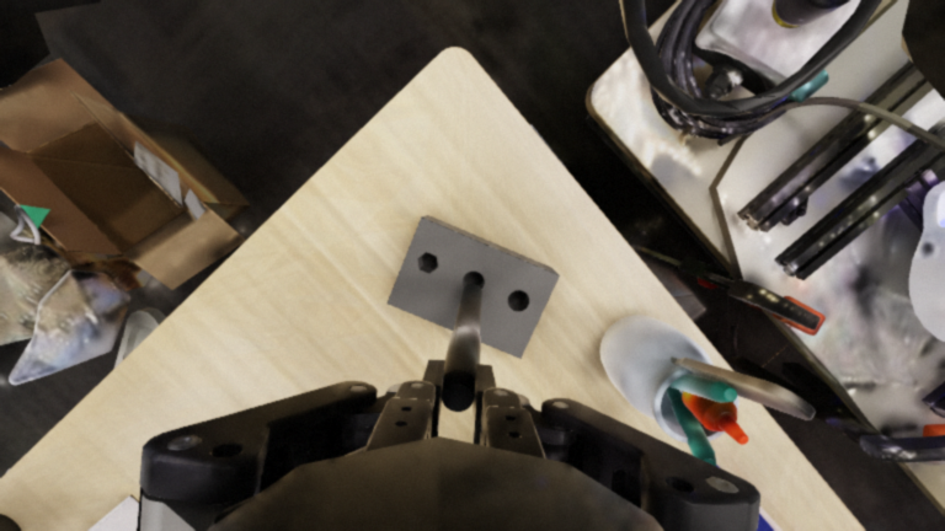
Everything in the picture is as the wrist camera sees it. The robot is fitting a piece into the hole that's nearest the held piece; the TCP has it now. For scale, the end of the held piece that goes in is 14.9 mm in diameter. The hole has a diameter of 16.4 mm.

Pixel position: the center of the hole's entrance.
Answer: (473, 282)
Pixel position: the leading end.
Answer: (472, 292)
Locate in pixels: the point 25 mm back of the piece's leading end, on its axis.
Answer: (470, 304)
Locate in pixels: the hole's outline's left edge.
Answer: (462, 282)
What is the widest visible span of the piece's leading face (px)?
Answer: 20
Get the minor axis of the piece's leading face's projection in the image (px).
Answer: 19
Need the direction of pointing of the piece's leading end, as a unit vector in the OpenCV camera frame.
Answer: [0.04, -0.25, 0.97]
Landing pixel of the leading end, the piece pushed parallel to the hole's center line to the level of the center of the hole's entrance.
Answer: (472, 291)
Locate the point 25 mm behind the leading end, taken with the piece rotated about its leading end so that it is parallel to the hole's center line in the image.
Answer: (471, 301)
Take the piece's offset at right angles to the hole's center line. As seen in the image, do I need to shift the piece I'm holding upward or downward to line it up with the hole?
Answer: upward
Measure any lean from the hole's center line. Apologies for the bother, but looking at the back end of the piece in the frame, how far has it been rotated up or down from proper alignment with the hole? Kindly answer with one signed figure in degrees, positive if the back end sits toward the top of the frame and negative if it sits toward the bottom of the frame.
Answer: -6°
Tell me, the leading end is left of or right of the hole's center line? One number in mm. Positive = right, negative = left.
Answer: -1
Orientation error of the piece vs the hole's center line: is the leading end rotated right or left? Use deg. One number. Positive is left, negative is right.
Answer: -1
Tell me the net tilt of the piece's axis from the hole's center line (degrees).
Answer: 6
